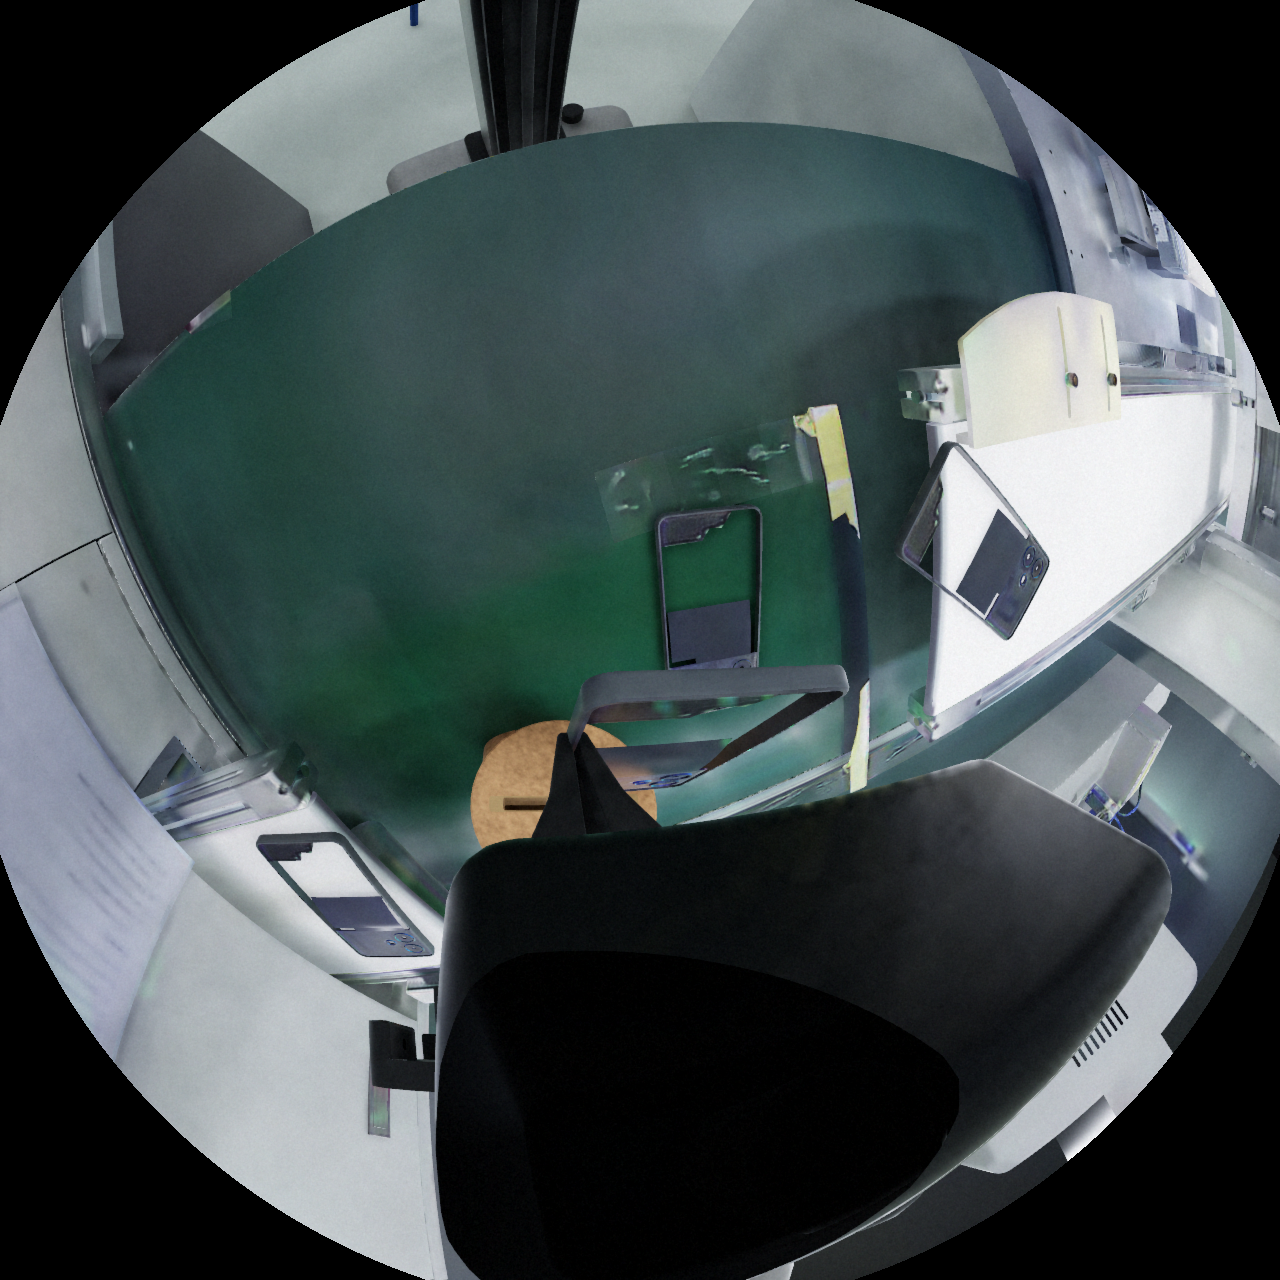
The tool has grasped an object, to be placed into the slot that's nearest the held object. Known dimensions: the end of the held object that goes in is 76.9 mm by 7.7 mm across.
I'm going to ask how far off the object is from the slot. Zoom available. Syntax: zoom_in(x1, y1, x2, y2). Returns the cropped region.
zoom_in(440, 500, 840, 900)
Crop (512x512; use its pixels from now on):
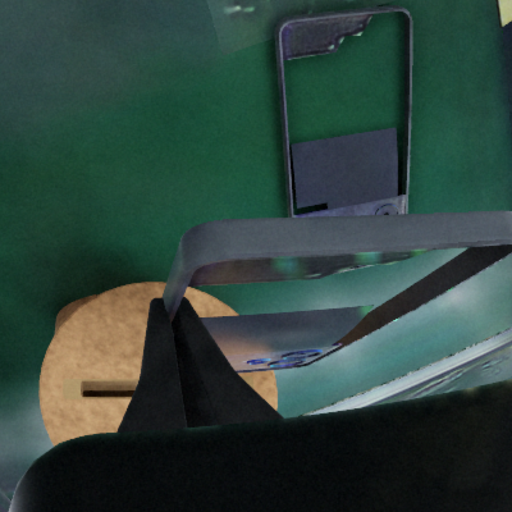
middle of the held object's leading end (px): [226, 366]
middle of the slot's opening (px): [159, 388]
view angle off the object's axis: 14°
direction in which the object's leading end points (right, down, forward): [-0.22, 0.46, 0.86]
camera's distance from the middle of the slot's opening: 30.0 cm
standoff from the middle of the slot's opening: 32.9 mm
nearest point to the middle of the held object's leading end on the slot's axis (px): [164, 368]
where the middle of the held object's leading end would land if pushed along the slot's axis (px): [215, 386]
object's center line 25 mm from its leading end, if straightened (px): [236, 347]
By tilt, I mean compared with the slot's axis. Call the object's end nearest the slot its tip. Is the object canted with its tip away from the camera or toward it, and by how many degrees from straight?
Tip away from the camera, 8°
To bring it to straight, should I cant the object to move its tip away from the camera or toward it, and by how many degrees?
Tip toward the camera, 8°
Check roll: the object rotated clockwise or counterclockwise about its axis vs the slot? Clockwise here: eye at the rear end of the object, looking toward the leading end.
counterclockwise
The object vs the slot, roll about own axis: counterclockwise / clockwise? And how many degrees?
2° counterclockwise
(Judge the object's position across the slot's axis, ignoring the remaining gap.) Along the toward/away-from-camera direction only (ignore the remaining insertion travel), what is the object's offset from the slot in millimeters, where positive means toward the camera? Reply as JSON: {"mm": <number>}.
{"mm": -11.5}
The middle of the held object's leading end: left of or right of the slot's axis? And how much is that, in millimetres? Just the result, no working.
25.5 mm right
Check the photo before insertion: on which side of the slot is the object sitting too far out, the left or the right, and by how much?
The right, 25.5 mm
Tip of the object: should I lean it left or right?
Right.
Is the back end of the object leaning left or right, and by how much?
Right, 4°
